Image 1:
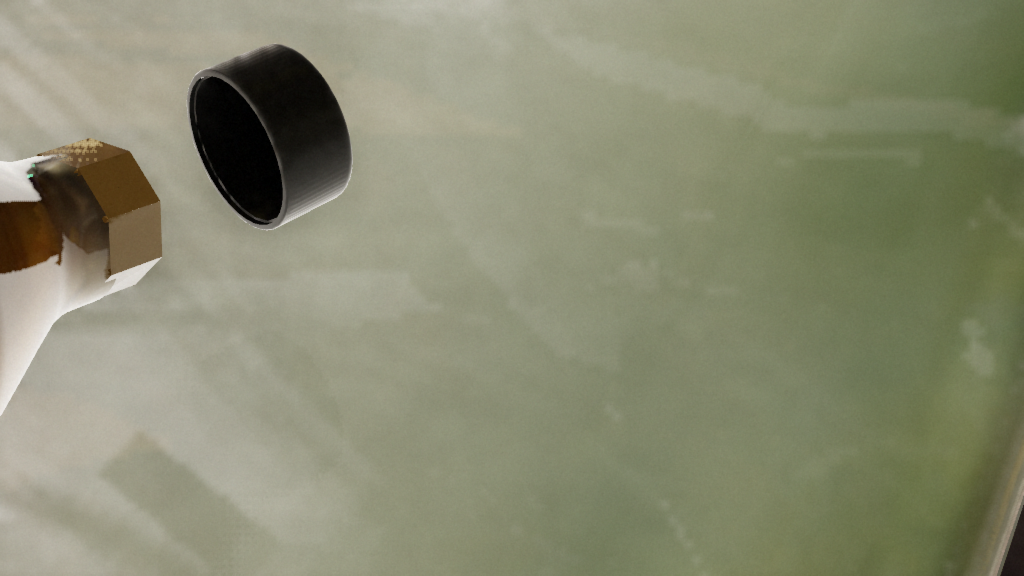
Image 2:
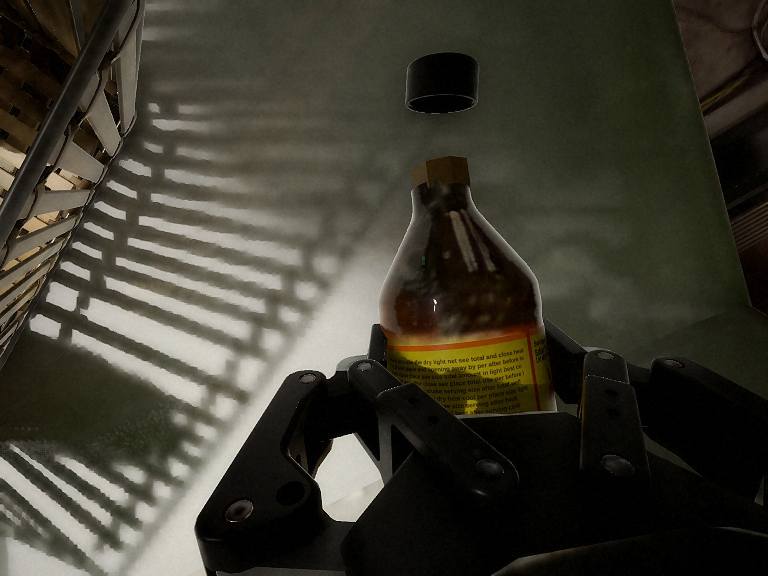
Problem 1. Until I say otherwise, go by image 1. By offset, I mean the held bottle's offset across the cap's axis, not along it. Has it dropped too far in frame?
Yes
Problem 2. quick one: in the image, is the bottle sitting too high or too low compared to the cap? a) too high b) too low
b
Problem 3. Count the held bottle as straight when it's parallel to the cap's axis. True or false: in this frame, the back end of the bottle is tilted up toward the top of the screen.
True
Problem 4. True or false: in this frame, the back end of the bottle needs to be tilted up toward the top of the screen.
False
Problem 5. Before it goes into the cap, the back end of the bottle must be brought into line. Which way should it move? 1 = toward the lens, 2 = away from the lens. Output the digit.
2
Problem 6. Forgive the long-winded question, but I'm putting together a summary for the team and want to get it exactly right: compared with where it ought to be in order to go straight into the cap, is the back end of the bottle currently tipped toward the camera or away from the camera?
Toward
